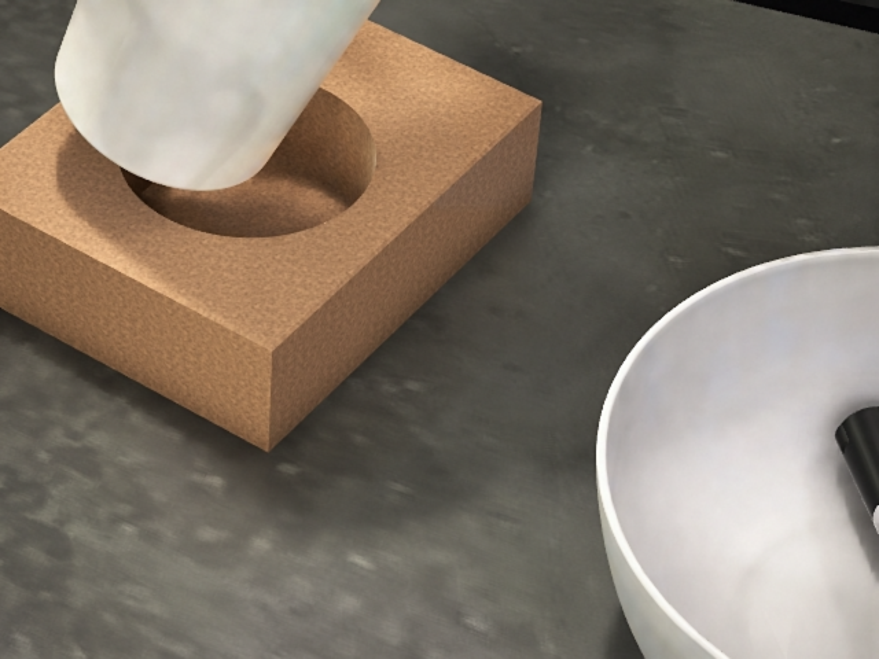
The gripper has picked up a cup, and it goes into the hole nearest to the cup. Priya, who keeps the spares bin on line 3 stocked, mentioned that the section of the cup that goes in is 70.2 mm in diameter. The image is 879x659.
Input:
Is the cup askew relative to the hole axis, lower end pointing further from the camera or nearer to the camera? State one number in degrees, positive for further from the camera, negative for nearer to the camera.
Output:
3
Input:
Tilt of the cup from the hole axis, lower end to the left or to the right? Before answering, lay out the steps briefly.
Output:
Lower end at (162, 108)
30 mm back along its center line: (201, 33)
If it were straight, that would be at (162, 23)
The difference has a component of 39.4 px to the right
At about 3.66 px/mm, that's 39.4 / 3.66 = 10.8 mm
Its upper end leans asin(10.8 / 30) = 21° that way, so its lower end points to the left
Final answer: left
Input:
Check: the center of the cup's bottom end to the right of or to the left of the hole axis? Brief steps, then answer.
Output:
Lower end at (162, 108), hole at (247, 152)
Gap along the axis ≈ 15.8 mm
Pushed straight in, it lands at (162, 151)
Its miss has a component of 85.1 px to the left
Scale that way ≈ 3.53 px/mm
Offset = 85.1 / 3.53 = 24.1 mm
Final answer: left
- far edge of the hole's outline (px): (247, 71)
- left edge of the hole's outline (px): (117, 149)
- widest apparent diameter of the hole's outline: 257 px
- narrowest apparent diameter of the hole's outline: 166 px
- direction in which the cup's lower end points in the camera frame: [-0.42, 0.64, 0.64]
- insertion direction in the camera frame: [-0.06, 0.73, 0.68]
